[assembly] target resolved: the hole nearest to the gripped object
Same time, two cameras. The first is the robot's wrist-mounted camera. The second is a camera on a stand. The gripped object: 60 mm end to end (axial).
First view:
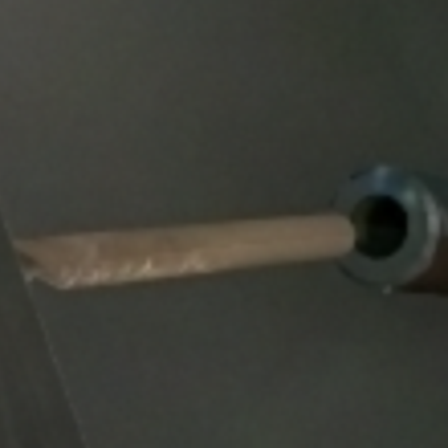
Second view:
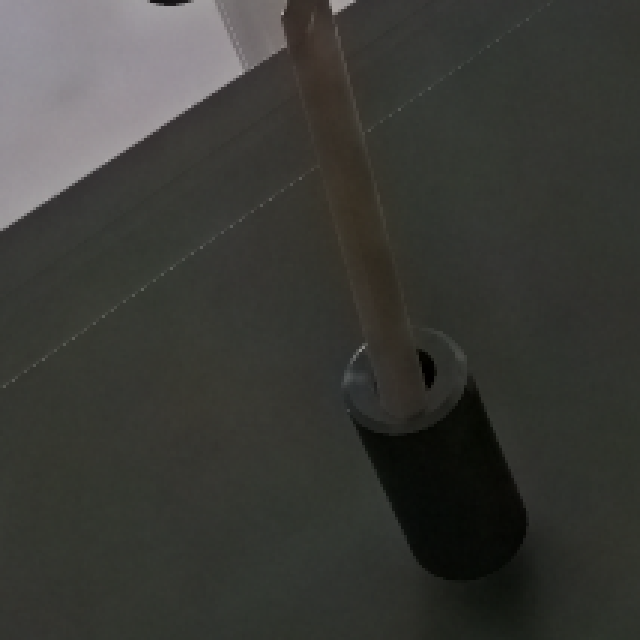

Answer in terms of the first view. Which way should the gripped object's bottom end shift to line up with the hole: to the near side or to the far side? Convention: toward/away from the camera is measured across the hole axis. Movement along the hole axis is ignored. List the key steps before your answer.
The first view: leading end at (336, 235), hole at (378, 226)
The second view: leading end at (404, 400), hole at (402, 375)
Let g be the gap along the axis, d the offset away from the first view's camera, and s the offset downward in the first view
s ≈ 0.8 mm
In the first view it looks 2.1 mm out along the axis: 0.39 g + 0.92 d - 0.01 s = 2.1
In the second view it looks -1.2 mm out along the axis: 0.6 g - 0.68 d - 0.43 s = -1.2
Solving: g = 0.8 mm, d = 2.0 mm
Answer: Near side

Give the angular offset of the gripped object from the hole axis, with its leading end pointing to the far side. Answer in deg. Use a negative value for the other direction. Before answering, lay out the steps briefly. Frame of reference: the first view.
Leading end at (336, 235)
30 mm back along its center line: (58, 263)
If it were straight, that would be at (52, 194)
The difference has a component of 14.4 px to the near side
At about 20.48 px/mm, that's 14.4 / 20.48 = 0.7 mm
Its tail end leans asin(0.7 / 30) = 1° that way, so its leading end points to the far side
Answer: 1

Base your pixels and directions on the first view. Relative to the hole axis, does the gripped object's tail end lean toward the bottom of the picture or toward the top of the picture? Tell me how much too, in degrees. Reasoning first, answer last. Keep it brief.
Leading end at (336, 235)
30 mm back along its center line: (58, 263)
If it were straight, that would be at (52, 194)
The difference has a component of 67.3 px toward the bottom of the picture
At about 23.8 px/mm, that's 67.3 / 23.8 = 2.8 mm
Its tail end leans asin(2.8 / 30) = 5° that way, so its leading end points toward the top of the picture
Answer: Down, 5°

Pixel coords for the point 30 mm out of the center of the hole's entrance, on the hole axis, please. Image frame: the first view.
(103, 184)

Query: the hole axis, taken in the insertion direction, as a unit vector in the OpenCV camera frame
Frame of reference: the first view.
[0.46, 0.17, 0.87]

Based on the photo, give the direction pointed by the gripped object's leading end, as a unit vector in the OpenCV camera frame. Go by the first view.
[0.45, 0.08, 0.89]

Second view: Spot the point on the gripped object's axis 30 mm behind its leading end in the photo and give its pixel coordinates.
(308, 20)

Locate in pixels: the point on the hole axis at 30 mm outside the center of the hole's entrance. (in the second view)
(243, 4)

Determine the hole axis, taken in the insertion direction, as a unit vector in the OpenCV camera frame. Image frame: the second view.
[0.25, 0.55, 0.80]

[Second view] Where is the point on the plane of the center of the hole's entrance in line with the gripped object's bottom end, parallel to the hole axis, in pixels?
(408, 408)

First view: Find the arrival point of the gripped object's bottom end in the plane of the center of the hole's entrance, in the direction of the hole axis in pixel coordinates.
(342, 236)
